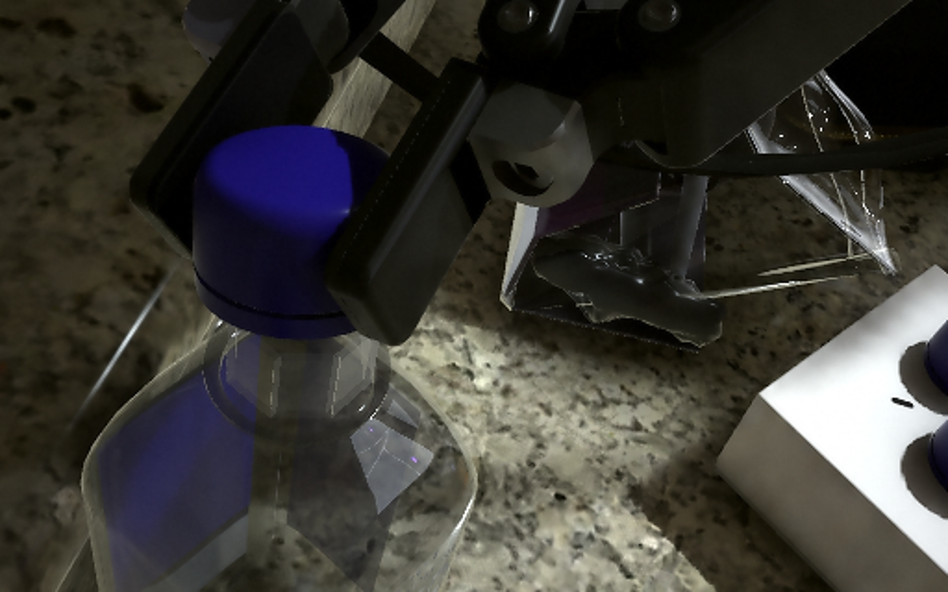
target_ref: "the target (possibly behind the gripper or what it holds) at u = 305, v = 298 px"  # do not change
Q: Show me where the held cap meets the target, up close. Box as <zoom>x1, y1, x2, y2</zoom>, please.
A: <zoom>70, 80, 460, 470</zoom>
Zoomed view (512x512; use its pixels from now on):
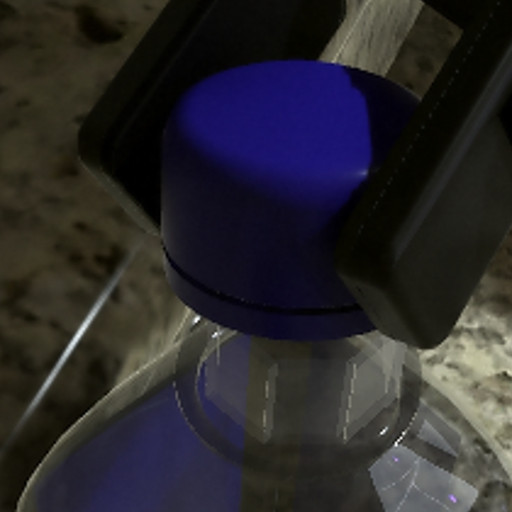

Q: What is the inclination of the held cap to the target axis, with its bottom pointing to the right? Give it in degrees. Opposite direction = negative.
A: 3

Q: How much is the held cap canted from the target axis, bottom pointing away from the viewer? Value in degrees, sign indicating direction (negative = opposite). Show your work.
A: If it were straight, the held cap would be seen about 39° from end-on
It's seen about 57° from end-on
Its top leans 57 - 39 = 18° away from the viewer, so its bottom points toward the viewer
Final answer: -18

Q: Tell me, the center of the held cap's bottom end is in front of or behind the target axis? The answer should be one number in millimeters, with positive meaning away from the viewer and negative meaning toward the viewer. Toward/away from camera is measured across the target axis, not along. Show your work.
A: Bottom at [301, 263], target at [310, 287]
Gap along the axis ≈ 7.3 mm
Pushed straight on, it lands at [297, 302]
Its miss has a component of 16.5 px toward the viewer
Scale that way ≈ 6.6 px/mm
Offset = 16.5 / 6.6 = 2.5 mm
Final answer: -2.5
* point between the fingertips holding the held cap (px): [250, 256]
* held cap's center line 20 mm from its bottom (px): [306, 108]
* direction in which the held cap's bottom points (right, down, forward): [-0.11, 0.83, 0.54]
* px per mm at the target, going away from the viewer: 6.5
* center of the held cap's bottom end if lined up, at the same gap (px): [314, 248]
